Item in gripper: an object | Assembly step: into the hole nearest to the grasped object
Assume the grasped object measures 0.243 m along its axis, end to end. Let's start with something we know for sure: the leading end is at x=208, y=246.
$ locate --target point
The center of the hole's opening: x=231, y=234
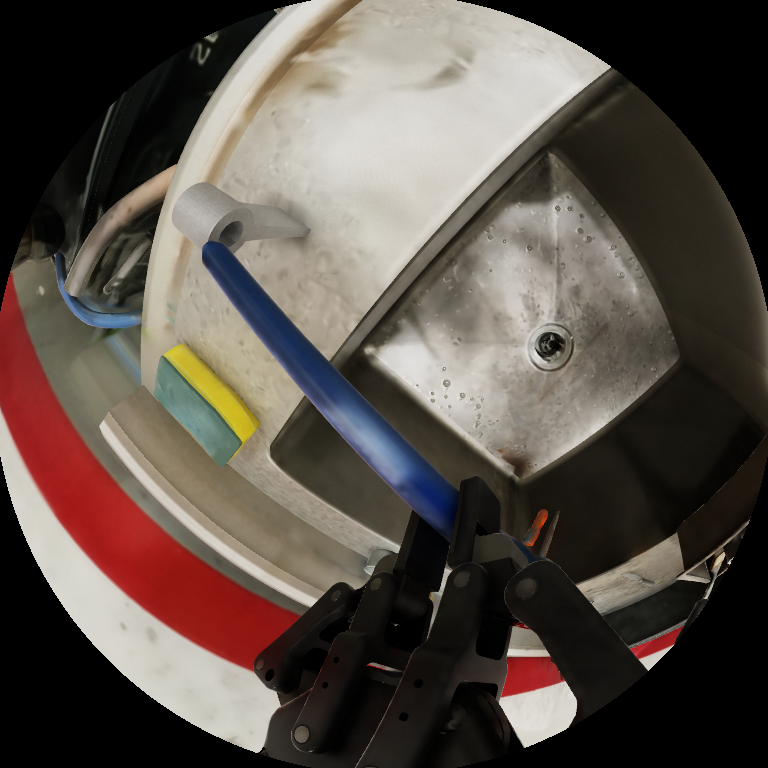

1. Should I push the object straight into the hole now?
No. Tilt the object's rear end 9 deg toward the top of the picture and 3 deg to the near side, pivoting on its leading end. Move the object 8.4 mm toward the top of the picture and 9.8 mm to the far side. Then guide it straight in.
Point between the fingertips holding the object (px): x=458, y=499
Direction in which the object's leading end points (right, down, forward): [-0.65, -0.74, -0.19]
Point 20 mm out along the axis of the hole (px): x=264, y=260
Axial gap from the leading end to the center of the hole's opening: 2.4 mm
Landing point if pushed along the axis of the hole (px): x=204, y=243
